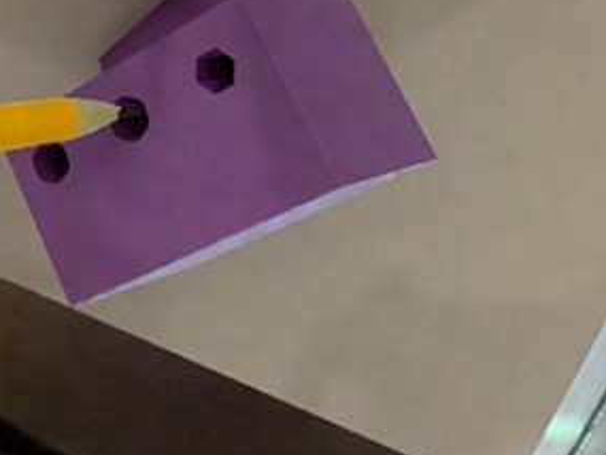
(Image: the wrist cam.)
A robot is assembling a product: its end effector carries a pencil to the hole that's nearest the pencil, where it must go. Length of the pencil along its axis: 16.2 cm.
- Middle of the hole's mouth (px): [128, 119]
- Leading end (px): [142, 108]
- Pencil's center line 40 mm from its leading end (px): [15, 125]
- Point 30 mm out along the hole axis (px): [37, 132]
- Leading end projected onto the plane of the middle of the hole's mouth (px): [149, 107]
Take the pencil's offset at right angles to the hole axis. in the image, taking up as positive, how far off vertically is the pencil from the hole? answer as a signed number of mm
+2 mm
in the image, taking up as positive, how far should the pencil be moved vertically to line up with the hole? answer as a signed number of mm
-2 mm
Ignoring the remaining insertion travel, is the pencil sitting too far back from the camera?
No.
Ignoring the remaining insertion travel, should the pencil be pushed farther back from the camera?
Yes.
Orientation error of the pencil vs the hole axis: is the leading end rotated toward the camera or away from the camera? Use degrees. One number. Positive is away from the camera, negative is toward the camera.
0
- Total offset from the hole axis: 5 mm
